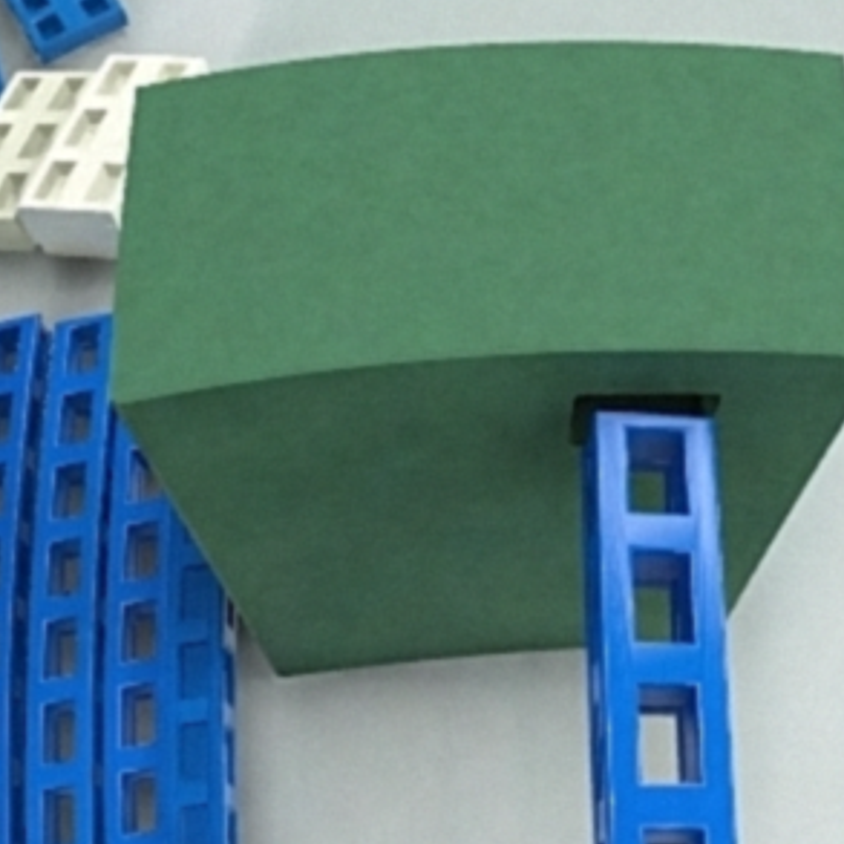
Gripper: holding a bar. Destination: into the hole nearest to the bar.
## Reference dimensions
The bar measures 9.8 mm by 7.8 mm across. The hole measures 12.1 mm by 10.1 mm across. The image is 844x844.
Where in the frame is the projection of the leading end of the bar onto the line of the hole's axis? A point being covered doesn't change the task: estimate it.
(644, 446)

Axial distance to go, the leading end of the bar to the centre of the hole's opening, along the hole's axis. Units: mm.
2.7 mm

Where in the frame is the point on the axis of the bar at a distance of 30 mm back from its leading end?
(659, 759)

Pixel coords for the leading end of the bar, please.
(645, 434)

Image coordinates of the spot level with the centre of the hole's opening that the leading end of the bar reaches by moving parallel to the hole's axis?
(643, 407)

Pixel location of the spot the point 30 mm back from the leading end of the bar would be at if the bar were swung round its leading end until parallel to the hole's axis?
(670, 766)

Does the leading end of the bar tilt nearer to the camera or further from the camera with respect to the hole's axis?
Further

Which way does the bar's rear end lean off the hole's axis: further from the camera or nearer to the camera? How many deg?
Nearer, 5°

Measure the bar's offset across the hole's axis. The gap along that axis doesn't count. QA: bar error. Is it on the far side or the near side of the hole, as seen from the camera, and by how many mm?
Near side, 2.4 mm

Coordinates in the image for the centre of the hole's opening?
(642, 419)
